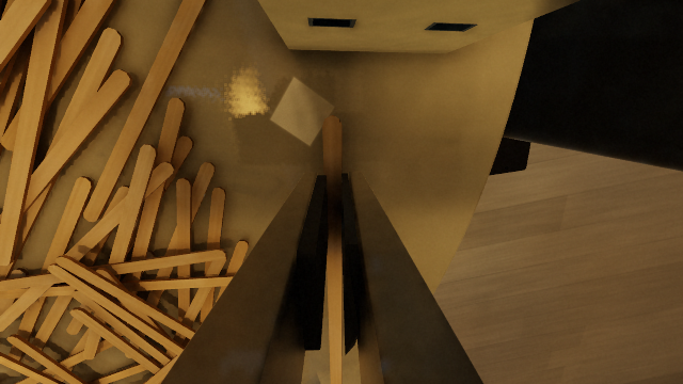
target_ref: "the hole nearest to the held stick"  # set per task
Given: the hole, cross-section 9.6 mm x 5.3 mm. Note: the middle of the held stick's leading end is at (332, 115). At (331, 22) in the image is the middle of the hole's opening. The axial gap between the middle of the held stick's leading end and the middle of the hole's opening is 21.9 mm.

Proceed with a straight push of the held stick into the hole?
Not yet. Twist the held stick 15° clockwise, as seen from its tail end. Then push it straight in.
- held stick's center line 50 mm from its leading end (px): (334, 257)
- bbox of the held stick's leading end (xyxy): [323, 115, 340, 115]
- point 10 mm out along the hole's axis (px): (332, 68)
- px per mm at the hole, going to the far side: 1.3
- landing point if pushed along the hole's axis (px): (331, 23)
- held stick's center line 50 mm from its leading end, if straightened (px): (332, 258)
